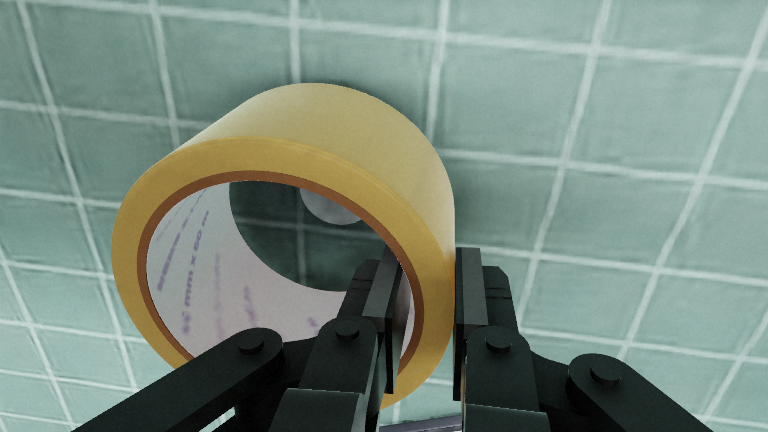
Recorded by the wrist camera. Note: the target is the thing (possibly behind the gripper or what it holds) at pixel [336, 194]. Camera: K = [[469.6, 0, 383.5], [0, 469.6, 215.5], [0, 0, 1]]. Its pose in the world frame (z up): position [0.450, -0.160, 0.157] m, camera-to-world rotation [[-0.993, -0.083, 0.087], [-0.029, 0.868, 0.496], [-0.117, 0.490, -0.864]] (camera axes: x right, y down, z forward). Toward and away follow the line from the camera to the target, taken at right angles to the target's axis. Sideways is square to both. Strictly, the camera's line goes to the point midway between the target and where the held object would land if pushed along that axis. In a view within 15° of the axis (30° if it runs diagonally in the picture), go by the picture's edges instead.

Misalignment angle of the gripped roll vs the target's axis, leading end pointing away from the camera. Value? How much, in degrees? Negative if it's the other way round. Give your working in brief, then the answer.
Leading end at (325, 211)
50 mm back along its center line: (282, 295)
If it were straight, that would be at (285, 297)
The difference has a component of 1.0 px closer to the camera
At about 2.69 px/mm, that's 1.0 / 2.69 = 0.4 mm
Its rear end leans asin(0.4 / 50) = 0° that way
=> 0

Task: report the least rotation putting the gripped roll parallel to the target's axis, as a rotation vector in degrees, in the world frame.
[-1, -1, 0]

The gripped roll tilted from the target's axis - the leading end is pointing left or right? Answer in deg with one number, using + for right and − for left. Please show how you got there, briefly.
Leading end at (325, 211)
50 mm back along its center line: (282, 295)
If it were straight, that would be at (285, 297)
The difference has a component of 3.0 px left
At about 3.62 px/mm, that's 3.0 / 3.62 = 0.8 mm
Its rear end leans asin(0.8 / 50) = 1° that way, so its leading end points right
=> 1

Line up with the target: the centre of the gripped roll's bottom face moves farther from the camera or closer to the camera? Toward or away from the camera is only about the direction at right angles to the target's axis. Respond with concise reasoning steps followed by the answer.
Leading end at (325, 211), target at (336, 194)
Gap along the axis ≈ 2.4 mm
Pushed straight on, it lands at (326, 208)
Its miss has a component of 16.6 px farther from the camera
Scale that way ≈ 2.32 px/mm
Offset = 16.6 / 2.32 = 7.2 mm
=> Closer

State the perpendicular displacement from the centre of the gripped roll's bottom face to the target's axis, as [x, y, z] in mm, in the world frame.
[-3.6, -6.3, 0.0]

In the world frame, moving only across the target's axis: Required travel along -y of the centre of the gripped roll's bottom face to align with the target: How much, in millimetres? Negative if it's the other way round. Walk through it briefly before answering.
Move right ≈ 0.9 mm, along [-0.92, 0.39, 0.00]
Move farther from the camera ≈ -7.2 mm, along [0.39, 0.92, 0.00]
y: 0.9 × 0.39 + -7.2 × 0.92 = -6.3 mm
=> 6.3

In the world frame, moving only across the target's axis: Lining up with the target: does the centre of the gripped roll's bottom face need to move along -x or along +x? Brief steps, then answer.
Move right ≈ 0.9 mm, along [-0.92, 0.39, 0.00]
Move farther from the camera ≈ -7.2 mm, along [0.39, 0.92, 0.00]
x: 0.9 × -0.92 + -7.2 × 0.39 = -3.6 mm
=> -x

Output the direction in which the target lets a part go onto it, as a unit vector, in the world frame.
[0.00, 0.00, -1.00]

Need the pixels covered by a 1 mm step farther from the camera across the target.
2.4

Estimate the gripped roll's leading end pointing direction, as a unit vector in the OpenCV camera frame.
[0.13, -0.48, 0.87]
